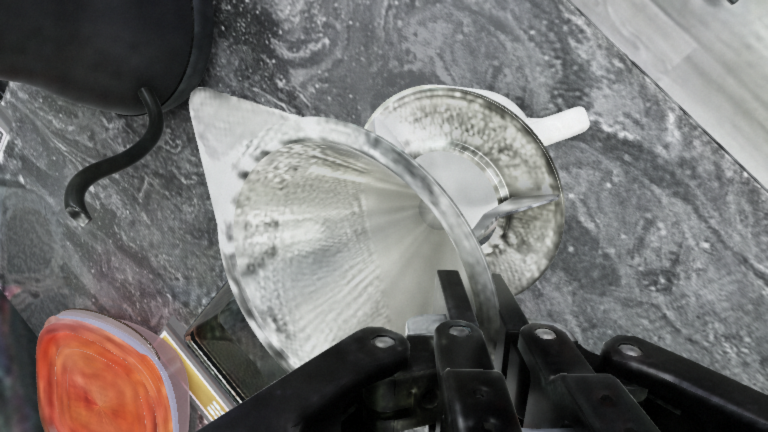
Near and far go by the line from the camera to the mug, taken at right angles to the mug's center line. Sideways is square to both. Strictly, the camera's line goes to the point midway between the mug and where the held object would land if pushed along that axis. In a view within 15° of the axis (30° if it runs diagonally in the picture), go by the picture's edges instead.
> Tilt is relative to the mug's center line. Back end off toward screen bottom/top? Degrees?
Toward screen bottom, 2.6°
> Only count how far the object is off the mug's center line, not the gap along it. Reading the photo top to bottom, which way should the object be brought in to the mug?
Toward the top
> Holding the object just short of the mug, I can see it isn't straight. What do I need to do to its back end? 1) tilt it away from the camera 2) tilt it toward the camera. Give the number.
2
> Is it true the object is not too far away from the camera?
Yes
